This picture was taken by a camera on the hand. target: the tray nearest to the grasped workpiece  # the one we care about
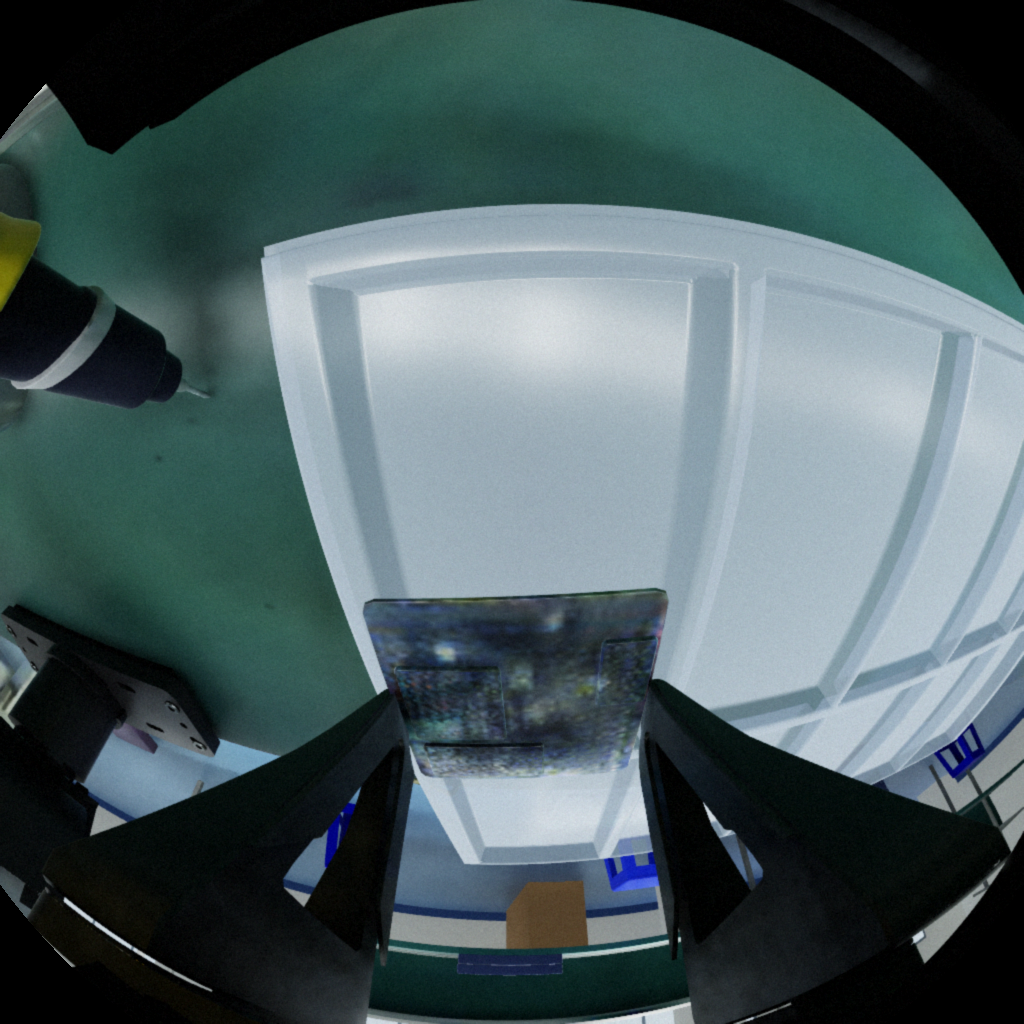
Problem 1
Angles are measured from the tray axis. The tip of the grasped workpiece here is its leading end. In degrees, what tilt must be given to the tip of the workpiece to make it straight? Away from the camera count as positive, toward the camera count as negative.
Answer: -3°
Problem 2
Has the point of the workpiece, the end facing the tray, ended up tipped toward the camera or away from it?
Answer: Away from it
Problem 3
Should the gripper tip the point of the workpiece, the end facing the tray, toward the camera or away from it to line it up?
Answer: Toward the camera
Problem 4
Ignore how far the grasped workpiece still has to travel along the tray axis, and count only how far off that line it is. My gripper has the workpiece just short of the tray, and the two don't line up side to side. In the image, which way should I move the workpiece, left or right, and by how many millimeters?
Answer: Right, 5.4 mm
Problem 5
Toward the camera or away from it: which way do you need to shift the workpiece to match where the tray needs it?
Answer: Toward
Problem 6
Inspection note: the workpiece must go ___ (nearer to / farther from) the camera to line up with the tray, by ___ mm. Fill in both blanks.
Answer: Nearer to, 4.0 mm
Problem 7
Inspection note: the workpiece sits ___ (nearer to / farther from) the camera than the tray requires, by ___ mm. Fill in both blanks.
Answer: Farther from, 4.0 mm
